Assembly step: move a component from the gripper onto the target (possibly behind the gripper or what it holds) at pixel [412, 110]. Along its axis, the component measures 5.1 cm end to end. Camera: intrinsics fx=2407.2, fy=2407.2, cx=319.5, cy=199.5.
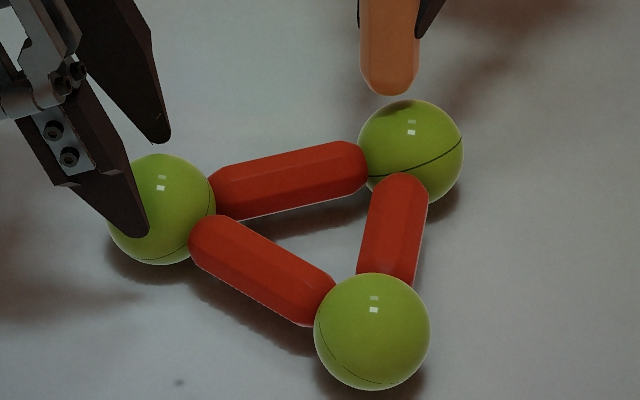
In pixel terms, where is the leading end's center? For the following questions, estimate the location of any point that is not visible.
[389, 86]

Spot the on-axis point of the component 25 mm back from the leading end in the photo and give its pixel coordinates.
[389, 17]

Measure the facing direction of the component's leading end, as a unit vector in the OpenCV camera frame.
[0.01, 0.82, 0.57]

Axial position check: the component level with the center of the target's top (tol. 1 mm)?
No

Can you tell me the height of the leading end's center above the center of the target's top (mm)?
4.0 mm

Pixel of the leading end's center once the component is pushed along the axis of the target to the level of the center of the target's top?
[389, 96]

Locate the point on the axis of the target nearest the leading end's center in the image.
[413, 100]

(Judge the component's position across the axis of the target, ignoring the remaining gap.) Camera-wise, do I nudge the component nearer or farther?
nearer

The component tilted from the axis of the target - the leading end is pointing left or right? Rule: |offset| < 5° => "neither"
neither

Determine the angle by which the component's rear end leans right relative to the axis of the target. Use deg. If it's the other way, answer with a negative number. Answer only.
-3

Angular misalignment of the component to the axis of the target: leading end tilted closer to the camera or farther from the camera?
Closer

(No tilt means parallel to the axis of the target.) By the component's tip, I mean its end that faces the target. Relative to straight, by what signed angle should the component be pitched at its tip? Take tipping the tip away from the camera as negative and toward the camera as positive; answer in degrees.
-6°

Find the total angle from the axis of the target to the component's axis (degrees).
7°
